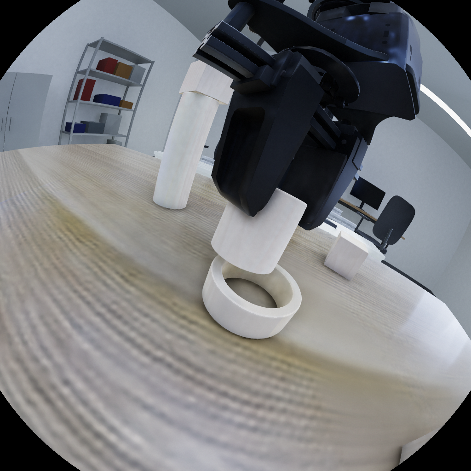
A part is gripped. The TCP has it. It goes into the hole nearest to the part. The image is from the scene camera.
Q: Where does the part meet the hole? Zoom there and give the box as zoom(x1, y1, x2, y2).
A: zoom(150, 180, 320, 350)
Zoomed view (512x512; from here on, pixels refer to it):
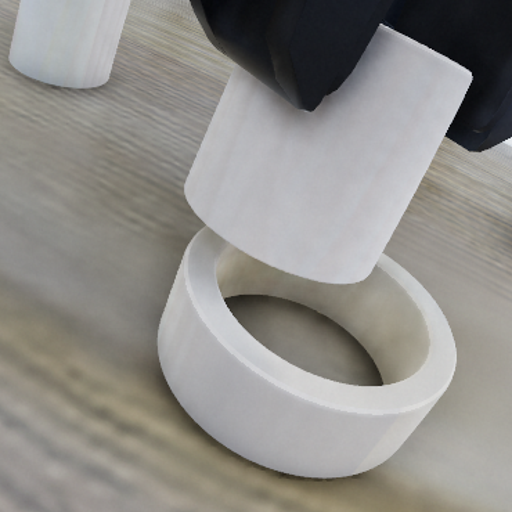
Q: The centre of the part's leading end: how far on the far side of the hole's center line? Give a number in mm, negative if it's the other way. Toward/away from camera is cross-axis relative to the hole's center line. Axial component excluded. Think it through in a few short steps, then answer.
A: Lower end at (279, 224), hole at (329, 295)
Gap along the axis ≈ 4.8 mm
Pushed straight in, it lands at (267, 250)
Its miss has a component of 14.2 px to the far side
Scale that way ≈ 3.7 px/mm
Offset = 14.2 / 3.7 = 3.8 mm
So: +3.8
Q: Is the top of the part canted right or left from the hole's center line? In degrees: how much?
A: right, 1°
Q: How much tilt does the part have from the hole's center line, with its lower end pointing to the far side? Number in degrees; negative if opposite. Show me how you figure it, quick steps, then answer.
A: If it were straight, the part would be seen about 61° from end-on
It's seen about 70° from end-on
Its top leans 70 - 61 = 9° to the far side, so its lower end points to the near side
So: -9
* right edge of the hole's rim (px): (432, 343)
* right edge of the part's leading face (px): (370, 270)
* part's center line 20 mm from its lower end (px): (340, 97)
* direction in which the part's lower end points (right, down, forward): [-0.40, 0.87, 0.28]
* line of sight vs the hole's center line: 57°
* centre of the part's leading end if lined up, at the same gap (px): (343, 269)
